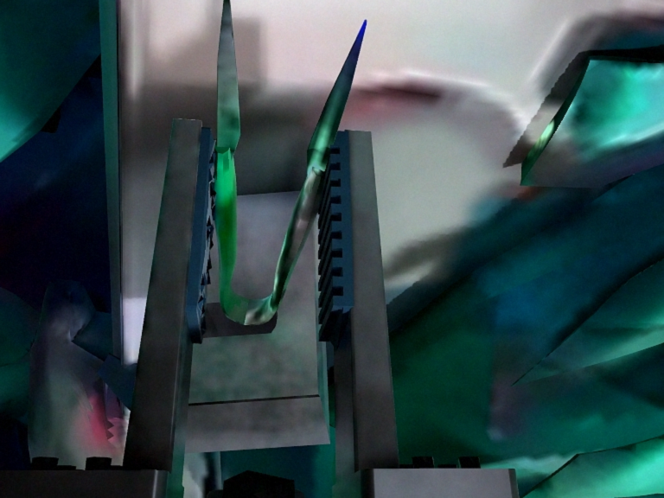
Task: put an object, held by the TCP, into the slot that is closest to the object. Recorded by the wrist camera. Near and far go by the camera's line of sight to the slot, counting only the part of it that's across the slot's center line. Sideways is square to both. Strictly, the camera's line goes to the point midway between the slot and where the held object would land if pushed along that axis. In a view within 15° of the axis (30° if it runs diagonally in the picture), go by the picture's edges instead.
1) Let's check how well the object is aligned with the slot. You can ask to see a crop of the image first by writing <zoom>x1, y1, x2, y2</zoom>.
<zoom>110, 130, 330, 350</zoom>
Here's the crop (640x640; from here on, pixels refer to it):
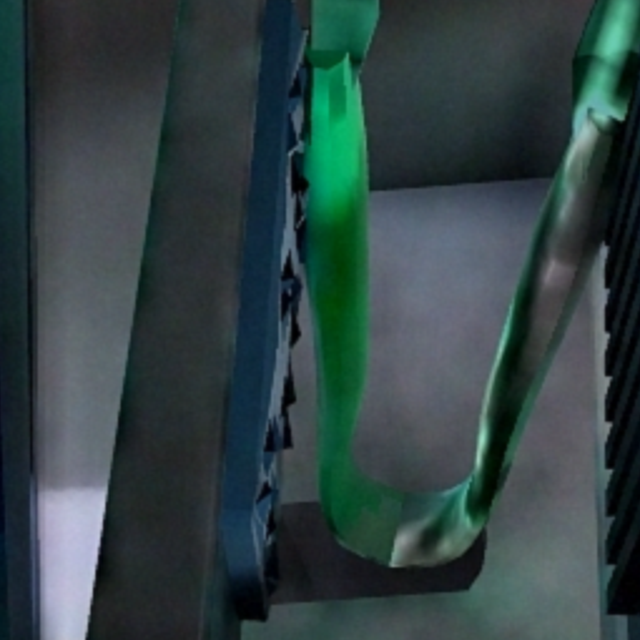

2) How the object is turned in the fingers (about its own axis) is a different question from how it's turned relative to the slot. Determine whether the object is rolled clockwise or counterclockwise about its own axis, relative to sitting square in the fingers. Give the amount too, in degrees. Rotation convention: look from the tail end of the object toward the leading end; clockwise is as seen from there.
7° clockwise

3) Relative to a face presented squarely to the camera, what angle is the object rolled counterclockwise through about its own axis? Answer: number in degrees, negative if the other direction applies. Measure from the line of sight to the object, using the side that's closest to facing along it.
-2

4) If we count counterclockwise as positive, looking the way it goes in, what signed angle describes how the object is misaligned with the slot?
-8°

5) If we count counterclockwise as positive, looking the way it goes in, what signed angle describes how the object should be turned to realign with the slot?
8°

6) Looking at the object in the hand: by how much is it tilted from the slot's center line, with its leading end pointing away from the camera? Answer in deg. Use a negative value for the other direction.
+6
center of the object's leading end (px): [399, 535]
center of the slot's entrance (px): [370, 546]
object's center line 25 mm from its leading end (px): [417, 415]
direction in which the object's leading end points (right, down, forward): [-0.18, 0.56, 0.81]
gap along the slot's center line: 0.002 m
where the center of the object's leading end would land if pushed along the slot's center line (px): [402, 545]
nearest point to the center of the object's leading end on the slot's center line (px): [367, 536]
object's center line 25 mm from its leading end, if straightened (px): [354, 411]
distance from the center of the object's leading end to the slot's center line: 0.004 m
